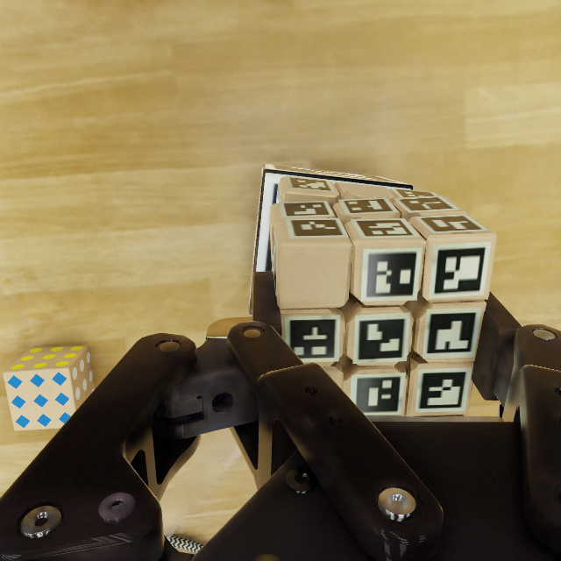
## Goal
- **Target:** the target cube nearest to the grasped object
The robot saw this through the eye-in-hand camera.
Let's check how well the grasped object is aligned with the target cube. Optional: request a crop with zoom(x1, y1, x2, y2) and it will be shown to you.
zoom(160, 60, 510, 410)
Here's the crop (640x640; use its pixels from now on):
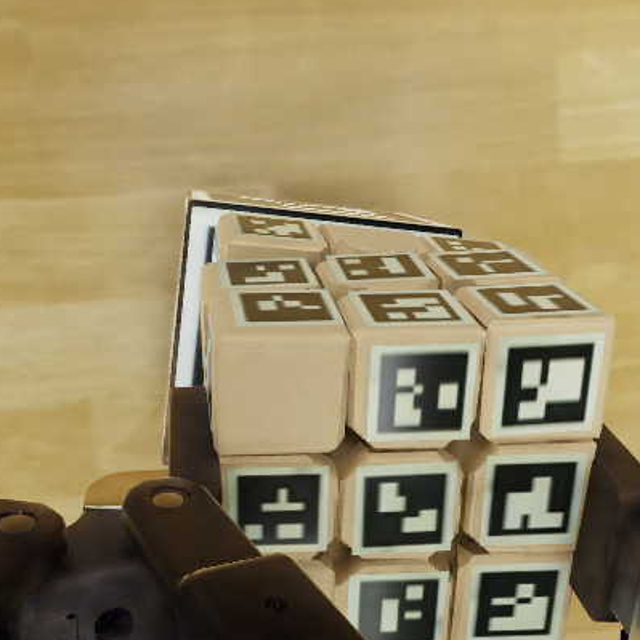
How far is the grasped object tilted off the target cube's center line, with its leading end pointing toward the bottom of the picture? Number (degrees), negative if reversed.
-10.5
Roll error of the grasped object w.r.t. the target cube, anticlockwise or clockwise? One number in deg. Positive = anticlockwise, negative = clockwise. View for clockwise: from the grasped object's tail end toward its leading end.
0.2
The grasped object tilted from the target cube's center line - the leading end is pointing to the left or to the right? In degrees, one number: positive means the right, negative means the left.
0.7
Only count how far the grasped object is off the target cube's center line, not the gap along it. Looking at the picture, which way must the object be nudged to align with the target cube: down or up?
Up
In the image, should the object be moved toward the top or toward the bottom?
Top
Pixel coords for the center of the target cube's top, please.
[308, 350]
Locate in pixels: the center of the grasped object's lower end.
[343, 363]
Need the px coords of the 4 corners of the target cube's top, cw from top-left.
[187, 197], [465, 228], [420, 491], [159, 467]
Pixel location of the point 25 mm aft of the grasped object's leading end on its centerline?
[363, 417]
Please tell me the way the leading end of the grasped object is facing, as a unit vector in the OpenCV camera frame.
[-0.02, -0.42, 0.91]
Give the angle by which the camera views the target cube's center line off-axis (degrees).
13.4°
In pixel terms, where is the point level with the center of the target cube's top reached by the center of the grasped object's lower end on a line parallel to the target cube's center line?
[337, 354]
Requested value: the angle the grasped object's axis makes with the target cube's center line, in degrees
10.6°
